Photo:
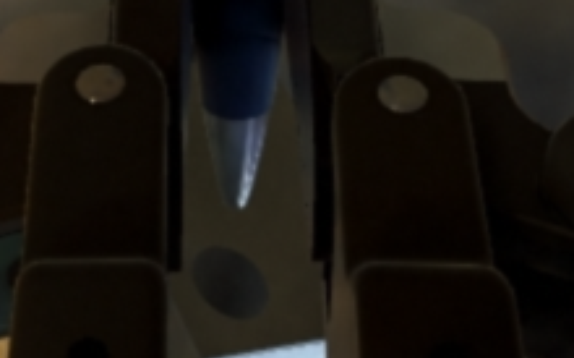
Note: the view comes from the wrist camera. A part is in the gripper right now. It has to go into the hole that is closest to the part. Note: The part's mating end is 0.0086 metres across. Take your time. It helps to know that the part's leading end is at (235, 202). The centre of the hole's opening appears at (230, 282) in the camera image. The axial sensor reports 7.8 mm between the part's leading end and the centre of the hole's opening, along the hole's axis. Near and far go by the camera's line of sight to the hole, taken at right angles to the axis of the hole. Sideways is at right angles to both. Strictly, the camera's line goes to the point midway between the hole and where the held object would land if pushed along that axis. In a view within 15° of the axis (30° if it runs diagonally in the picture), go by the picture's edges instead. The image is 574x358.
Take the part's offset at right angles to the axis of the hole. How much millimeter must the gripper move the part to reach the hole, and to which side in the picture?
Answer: 5.1 mm to the right
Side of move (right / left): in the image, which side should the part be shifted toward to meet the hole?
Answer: Right
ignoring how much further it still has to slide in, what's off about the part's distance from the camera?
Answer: it's too far
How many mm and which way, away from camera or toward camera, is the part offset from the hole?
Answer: 3.1 mm away from the camera.
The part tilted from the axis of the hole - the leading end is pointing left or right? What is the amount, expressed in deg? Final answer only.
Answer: right, 26°
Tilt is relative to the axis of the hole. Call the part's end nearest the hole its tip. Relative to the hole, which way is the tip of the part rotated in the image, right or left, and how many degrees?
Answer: Right, 26 degrees
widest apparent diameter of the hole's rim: 87 px
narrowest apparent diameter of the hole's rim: 60 px
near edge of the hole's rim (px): (212, 307)
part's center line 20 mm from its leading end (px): (236, 63)
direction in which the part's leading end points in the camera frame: [0.01, 0.89, 0.45]
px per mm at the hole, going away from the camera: 5.9
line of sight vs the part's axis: 51°
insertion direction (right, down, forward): [-0.41, 0.73, 0.54]
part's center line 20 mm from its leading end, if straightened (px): (312, 93)
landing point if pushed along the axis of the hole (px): (207, 241)
